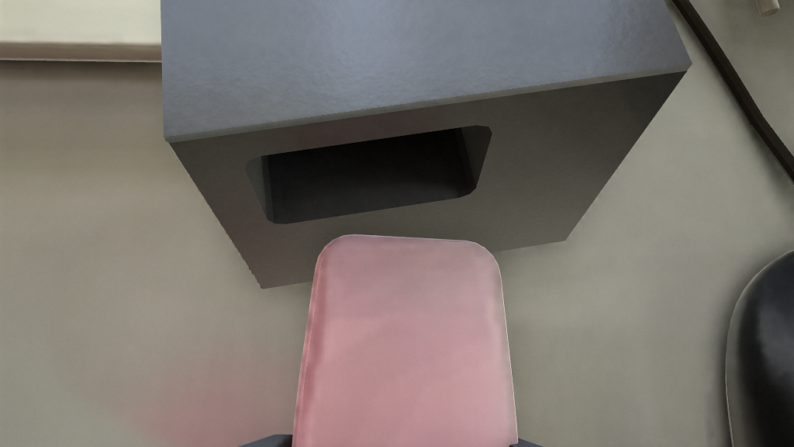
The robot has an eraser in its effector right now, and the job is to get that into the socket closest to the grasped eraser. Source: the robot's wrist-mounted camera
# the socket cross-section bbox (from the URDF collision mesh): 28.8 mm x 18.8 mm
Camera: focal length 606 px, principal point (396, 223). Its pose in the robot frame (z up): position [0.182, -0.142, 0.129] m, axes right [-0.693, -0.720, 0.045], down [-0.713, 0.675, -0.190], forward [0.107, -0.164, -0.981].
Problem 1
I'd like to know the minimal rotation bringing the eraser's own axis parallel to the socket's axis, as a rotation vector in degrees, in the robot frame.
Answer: [8, 8, 10]
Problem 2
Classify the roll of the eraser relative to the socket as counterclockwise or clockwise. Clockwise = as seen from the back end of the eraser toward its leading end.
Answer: Clockwise
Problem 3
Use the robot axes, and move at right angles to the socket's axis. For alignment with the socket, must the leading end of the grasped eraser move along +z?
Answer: Yes
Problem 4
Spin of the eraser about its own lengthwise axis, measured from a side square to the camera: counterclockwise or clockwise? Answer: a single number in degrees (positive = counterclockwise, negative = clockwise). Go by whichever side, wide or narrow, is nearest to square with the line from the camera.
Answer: -9
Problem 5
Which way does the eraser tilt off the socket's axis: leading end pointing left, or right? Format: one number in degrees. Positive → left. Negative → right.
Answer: -11
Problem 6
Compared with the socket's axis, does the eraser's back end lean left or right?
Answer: Left
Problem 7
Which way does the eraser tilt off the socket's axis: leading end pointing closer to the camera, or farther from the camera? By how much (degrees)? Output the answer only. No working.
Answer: Closer, 10°
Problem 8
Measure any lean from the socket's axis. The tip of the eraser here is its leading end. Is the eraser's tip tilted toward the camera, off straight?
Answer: Yes.
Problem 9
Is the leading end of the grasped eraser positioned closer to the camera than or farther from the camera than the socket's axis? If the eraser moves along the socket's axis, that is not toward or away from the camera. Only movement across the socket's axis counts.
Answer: Farther
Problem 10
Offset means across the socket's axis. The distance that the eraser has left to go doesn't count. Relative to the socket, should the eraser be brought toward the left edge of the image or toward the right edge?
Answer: It should be brought toward the left edge.
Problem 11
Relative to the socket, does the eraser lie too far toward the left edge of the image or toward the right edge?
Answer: It lies too far toward the right edge.
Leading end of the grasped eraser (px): (401, 245)
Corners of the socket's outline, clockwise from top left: (239, 158), (495, 122), (474, 195), (270, 226)
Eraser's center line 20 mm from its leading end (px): (400, 404)
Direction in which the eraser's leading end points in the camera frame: [0.01, -0.98, 0.22]
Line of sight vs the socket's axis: 63°
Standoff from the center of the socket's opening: 7.0 mm
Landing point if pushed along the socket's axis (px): (392, 197)
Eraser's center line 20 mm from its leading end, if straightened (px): (430, 401)
